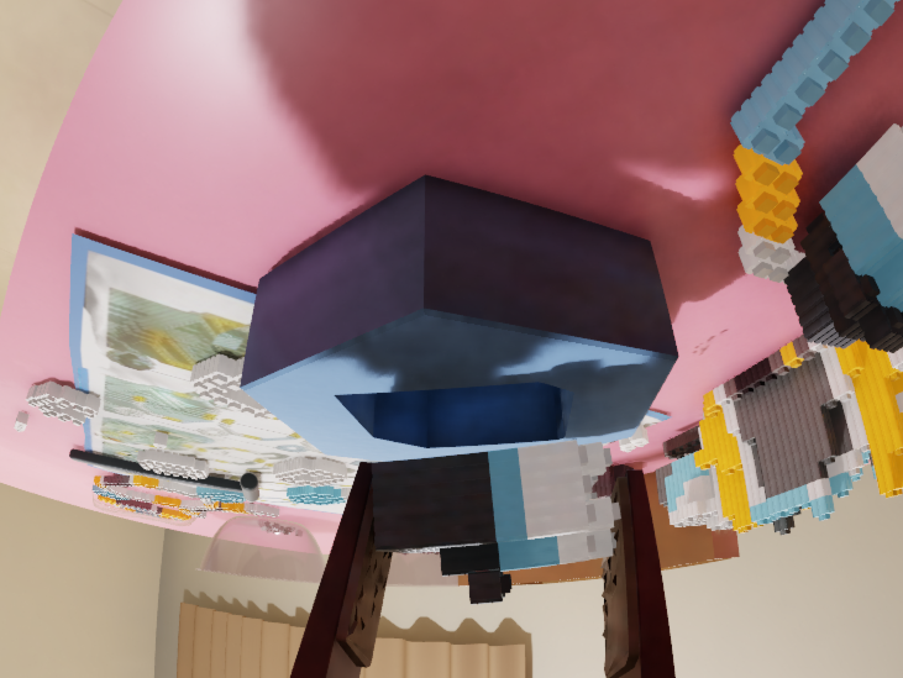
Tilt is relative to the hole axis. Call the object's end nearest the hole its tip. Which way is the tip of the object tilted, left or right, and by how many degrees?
Left, 4 degrees
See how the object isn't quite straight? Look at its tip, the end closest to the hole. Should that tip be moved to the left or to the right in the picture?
Right
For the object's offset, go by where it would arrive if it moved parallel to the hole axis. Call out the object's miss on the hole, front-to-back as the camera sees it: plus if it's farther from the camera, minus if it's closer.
+2 mm
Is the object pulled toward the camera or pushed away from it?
pushed
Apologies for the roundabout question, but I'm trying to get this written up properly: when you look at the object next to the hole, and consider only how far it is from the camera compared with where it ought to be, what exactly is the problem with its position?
It's too far from the camera
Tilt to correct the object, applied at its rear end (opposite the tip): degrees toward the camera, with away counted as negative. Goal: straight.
3°
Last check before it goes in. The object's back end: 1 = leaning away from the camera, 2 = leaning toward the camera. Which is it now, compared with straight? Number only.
1
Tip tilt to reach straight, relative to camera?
3° away from the camera.
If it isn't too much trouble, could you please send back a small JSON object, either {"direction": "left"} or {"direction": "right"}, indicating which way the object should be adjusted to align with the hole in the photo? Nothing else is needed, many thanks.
{"direction": "left"}
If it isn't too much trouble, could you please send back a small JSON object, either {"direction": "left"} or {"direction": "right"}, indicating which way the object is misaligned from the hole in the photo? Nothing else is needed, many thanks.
{"direction": "right"}
